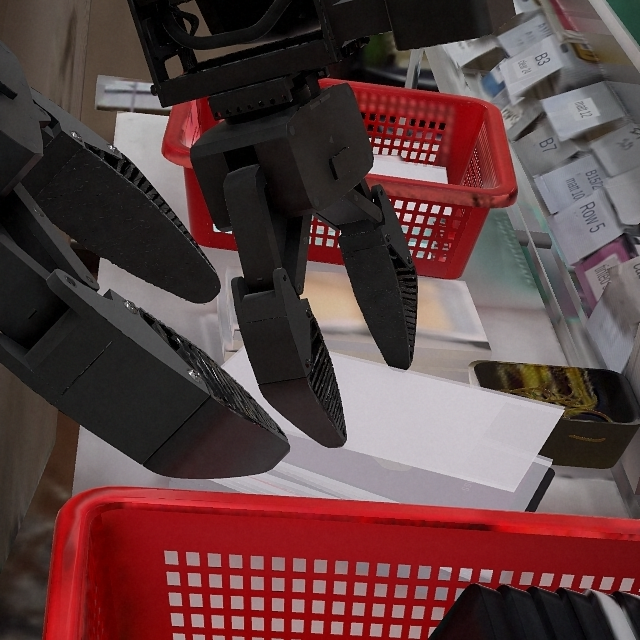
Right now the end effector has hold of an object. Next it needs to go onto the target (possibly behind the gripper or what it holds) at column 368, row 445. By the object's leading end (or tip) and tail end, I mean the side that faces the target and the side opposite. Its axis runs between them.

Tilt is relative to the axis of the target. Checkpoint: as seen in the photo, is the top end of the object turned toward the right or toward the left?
left

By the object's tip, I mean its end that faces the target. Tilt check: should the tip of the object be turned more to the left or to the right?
left

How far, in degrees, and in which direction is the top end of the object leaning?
6° to the left
